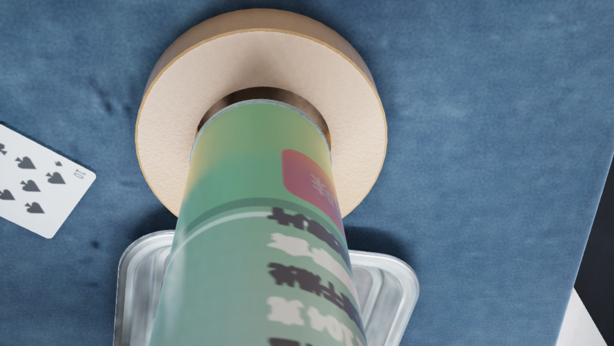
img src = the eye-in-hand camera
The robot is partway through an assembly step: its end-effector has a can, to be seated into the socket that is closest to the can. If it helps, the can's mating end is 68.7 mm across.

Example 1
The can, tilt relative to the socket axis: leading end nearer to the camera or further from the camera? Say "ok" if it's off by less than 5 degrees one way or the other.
Further
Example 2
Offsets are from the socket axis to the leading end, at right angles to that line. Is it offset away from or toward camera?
Toward
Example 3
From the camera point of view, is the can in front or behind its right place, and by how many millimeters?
In front, 1.2 mm
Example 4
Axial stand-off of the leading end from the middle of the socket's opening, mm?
17.3 mm
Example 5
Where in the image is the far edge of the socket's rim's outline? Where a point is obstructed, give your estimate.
[264, 203]
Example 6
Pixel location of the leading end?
[261, 164]
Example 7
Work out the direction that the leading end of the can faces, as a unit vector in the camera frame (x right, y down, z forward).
[-0.06, -0.45, 0.89]
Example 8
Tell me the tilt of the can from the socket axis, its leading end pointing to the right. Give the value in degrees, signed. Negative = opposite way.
1
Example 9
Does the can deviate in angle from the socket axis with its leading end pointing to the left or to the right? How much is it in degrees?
1 degree right
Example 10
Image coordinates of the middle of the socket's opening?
[263, 148]
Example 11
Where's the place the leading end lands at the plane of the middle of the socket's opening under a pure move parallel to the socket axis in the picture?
[260, 146]
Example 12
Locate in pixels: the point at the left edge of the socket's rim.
[194, 149]
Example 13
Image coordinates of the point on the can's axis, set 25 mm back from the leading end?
[260, 189]
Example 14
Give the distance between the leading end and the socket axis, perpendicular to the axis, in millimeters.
1.7
